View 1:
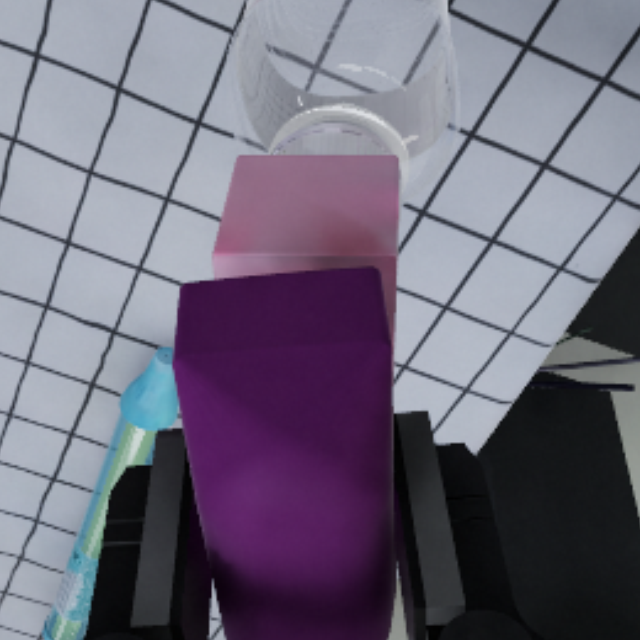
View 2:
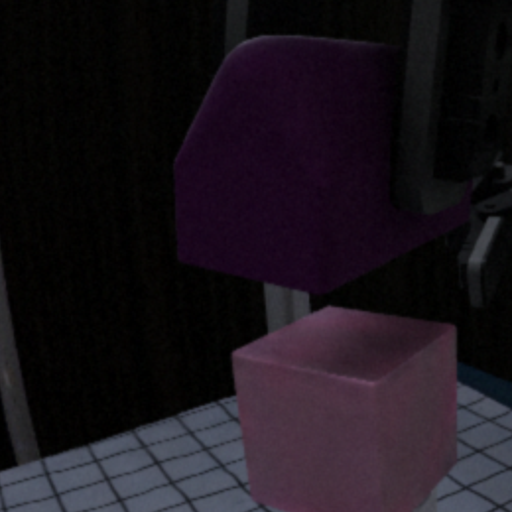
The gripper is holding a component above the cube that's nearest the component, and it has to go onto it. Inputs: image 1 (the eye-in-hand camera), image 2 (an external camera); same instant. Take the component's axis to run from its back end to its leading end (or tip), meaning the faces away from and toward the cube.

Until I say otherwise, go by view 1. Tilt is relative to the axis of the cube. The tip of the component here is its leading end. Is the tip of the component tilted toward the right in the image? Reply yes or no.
no
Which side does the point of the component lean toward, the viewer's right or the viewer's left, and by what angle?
The viewer's left, 6°
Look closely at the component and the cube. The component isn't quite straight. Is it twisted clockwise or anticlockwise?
anticlockwise
